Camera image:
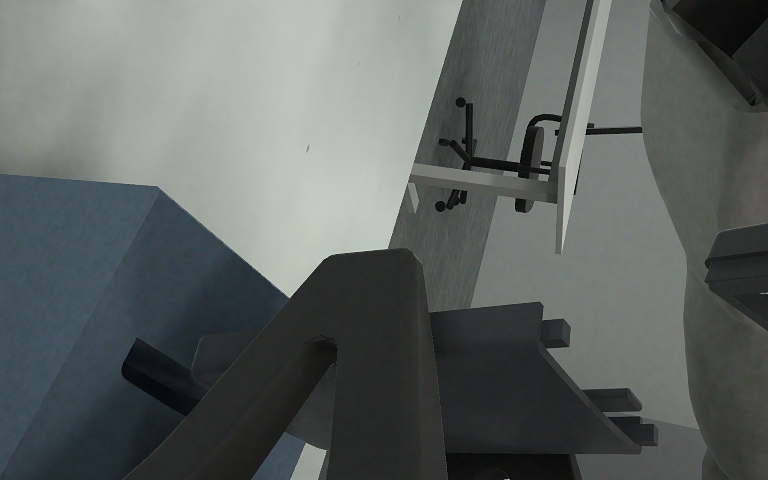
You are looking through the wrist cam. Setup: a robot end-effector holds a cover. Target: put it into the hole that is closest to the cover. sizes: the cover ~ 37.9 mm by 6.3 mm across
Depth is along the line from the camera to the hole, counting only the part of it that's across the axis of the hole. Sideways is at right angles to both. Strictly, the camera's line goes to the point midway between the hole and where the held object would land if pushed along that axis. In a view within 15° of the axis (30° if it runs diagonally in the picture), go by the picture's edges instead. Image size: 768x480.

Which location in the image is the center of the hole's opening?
[203, 402]

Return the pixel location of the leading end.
[261, 402]

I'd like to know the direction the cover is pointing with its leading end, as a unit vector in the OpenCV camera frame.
[-0.83, 0.14, 0.54]

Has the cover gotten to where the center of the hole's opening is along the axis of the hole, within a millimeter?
No

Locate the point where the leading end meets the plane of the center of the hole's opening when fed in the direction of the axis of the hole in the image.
[213, 388]

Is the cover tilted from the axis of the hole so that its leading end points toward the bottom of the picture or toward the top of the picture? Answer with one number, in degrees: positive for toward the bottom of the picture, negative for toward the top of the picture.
13

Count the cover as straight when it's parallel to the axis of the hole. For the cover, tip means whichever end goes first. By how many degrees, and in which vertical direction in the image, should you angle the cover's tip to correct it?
13° up

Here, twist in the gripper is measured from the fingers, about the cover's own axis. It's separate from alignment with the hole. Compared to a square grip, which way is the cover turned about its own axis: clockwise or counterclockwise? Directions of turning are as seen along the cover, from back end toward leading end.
Counterclockwise

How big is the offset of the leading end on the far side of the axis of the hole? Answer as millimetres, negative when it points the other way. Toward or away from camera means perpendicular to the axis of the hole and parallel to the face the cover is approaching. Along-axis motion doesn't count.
1.2

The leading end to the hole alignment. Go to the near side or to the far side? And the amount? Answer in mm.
Near side, 1.2 mm
